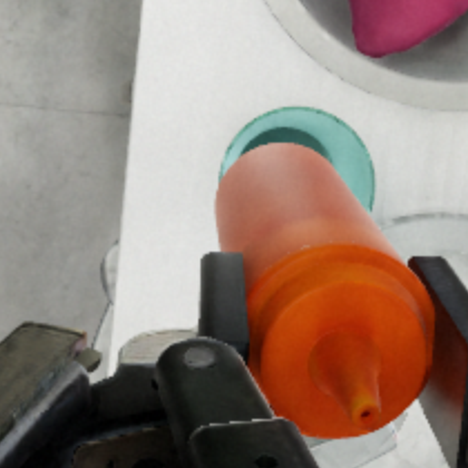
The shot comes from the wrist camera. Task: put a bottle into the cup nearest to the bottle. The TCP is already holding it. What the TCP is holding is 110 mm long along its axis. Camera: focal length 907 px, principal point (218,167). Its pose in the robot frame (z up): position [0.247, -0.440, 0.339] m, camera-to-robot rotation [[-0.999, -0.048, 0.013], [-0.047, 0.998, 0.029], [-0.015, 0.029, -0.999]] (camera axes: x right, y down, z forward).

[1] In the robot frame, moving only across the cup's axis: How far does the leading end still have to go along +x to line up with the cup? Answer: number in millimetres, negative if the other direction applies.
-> -7.1

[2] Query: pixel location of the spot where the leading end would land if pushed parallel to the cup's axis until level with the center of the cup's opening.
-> (272,196)

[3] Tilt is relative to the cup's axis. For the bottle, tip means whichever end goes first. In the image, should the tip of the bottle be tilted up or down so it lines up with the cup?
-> down

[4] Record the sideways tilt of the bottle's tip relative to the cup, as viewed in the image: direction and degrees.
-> Left, 4°

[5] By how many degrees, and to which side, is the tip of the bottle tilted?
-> 4° to the left

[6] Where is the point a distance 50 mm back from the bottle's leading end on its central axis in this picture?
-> (307,273)

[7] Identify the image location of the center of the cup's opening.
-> (297,184)

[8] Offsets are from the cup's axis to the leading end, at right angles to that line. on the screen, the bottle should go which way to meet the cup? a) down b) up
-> b

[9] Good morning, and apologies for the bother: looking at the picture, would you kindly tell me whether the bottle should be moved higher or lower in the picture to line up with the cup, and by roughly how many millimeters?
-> Higher, by 3.4 mm

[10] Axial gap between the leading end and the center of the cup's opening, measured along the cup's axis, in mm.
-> Hard to tell from nearly end-on: roughly 22 to 50 mm. A look from the side would help.

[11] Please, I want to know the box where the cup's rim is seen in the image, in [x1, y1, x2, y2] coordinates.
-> [222, 110, 371, 259]

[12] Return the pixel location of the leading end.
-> (279,205)

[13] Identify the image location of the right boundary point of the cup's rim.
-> (372,185)

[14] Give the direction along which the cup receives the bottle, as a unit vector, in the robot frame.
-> [0.00, 0.00, -1.00]

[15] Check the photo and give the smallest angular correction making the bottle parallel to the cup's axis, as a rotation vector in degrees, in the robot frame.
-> [12, 4, 0]

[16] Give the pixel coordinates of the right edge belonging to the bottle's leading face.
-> (344,204)

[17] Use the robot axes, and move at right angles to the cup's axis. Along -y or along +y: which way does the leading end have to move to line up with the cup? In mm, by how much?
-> -y, 3.8 mm

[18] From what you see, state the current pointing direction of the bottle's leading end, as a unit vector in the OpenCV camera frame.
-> [-0.05, -0.23, 0.97]
